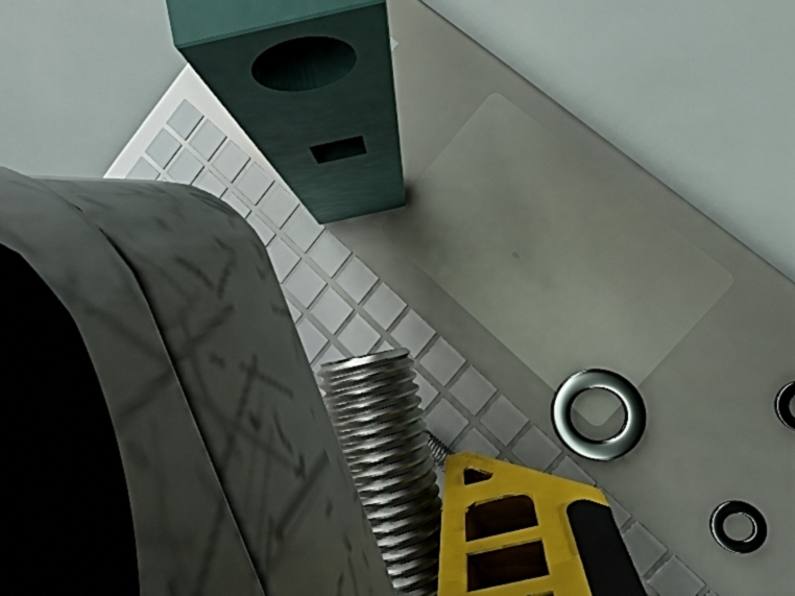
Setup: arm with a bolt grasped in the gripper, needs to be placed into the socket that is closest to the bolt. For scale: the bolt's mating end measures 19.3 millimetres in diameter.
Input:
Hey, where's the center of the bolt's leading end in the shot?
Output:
[363, 355]
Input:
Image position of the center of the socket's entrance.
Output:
[304, 66]
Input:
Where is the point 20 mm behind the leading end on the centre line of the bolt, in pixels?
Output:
[382, 456]
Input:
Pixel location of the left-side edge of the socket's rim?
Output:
[252, 75]
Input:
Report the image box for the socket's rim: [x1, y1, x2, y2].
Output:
[251, 36, 356, 91]
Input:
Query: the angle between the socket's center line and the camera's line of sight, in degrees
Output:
62
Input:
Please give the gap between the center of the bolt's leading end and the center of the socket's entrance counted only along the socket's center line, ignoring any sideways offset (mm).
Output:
62.4
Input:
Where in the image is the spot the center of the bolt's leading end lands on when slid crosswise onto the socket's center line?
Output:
[364, 355]
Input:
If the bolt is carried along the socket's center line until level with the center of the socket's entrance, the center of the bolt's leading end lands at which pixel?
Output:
[302, 59]
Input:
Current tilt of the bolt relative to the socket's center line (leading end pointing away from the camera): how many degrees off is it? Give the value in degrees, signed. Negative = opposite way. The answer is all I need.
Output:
-1
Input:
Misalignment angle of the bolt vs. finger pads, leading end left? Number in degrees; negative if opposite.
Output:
-6
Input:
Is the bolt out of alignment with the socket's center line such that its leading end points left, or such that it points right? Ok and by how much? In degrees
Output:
1° right
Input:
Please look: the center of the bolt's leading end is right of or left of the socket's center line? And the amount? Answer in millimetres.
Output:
0.2 mm left
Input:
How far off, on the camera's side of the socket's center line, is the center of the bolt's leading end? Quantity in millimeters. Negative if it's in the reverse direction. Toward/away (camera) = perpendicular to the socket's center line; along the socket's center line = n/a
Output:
2.8
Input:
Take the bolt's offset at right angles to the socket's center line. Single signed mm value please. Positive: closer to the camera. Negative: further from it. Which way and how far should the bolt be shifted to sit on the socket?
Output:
-2.8
